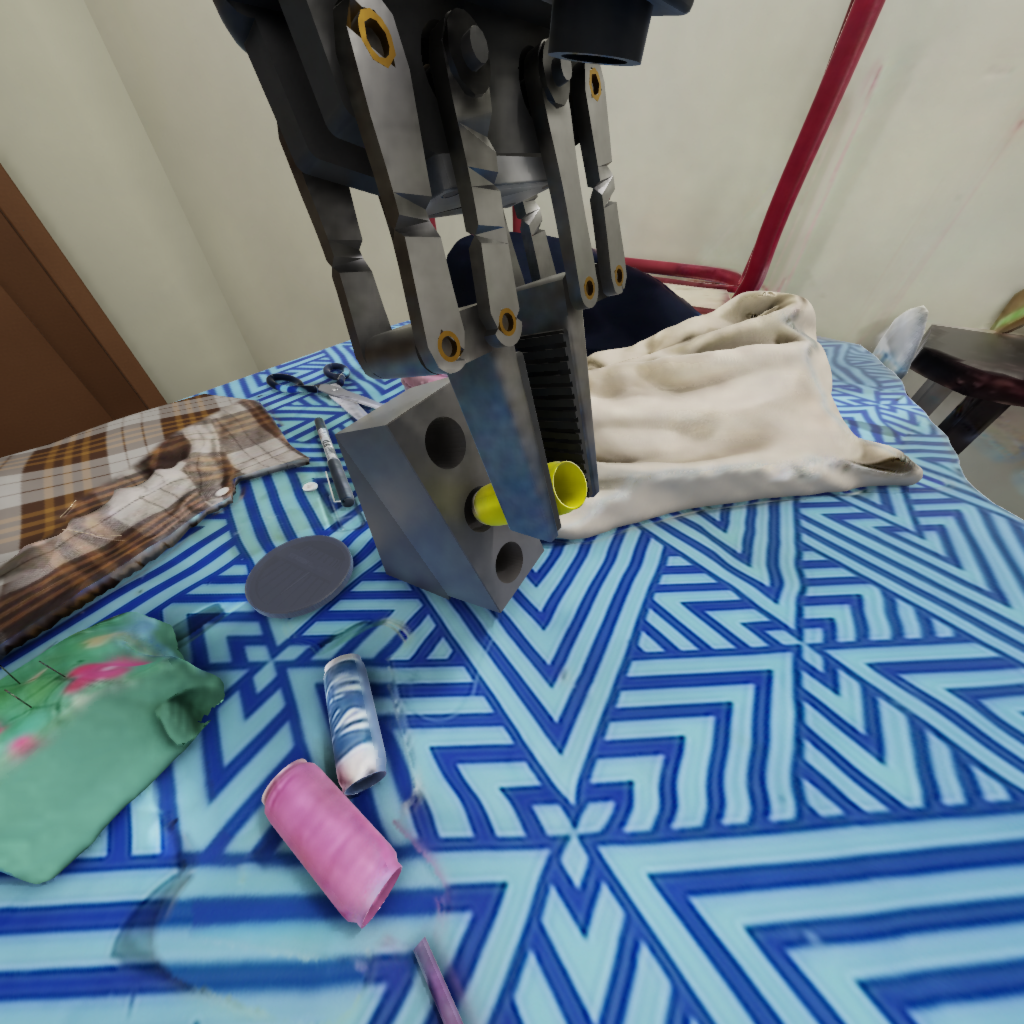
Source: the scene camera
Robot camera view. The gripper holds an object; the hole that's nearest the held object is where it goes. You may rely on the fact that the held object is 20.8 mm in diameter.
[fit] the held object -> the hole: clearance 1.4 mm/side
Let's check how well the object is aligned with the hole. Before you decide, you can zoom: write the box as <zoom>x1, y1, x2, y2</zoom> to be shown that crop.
<zoom>420, 400, 610, 590</zoom>
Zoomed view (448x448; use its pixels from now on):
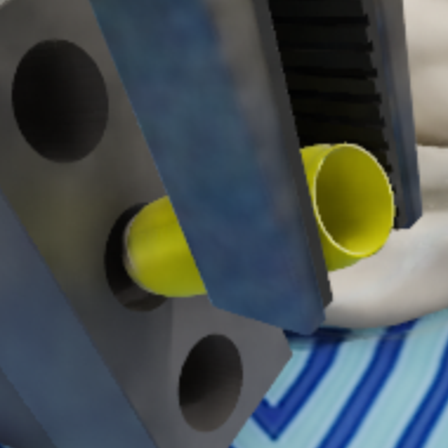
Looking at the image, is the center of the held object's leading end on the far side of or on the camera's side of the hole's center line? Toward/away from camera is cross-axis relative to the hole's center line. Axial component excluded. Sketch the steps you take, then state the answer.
Leading end at (158, 251), hole at (145, 257)
Gap along the axis ≈ 5.0 mm
Pushed straight in, it lands at (142, 249)
Its miss has a component of 3.9 px towards the camera
Scale that way ≈ 3.31 px/mm
Offset = 3.9 / 3.31 = 1.2 mm
Final answer: Camera's side
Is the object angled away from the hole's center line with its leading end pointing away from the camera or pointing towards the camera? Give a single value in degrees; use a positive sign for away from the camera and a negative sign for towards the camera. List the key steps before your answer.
If it were straight, the object would be seen about 46° from end-on
It's seen about 33° from end-on
Its back end leans 46 - 33 = 13° towards the camera, so its leading end points away from the camera
Final answer: 13
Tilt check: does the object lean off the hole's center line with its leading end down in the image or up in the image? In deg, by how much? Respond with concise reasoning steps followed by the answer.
Leading end at (158, 251)
50 mm back along its center line: (322, 209)
If it were straight, that would be at (366, 265)
The difference has a component of 51.5 px up in the image
At about 5.96 px/mm, that's 51.5 / 5.96 = 8.6 mm
Its back end leans asin(8.6 / 50) = 10° that way, so its leading end points down in the image
Final answer: Down, 10 deg
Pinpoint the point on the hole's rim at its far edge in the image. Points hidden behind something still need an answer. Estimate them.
(182, 260)
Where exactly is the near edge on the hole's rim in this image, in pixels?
(104, 254)
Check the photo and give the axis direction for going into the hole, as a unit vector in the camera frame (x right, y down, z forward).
[-0.76, -0.06, 0.65]
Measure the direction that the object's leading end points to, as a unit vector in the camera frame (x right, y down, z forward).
[-0.59, 0.12, 0.80]
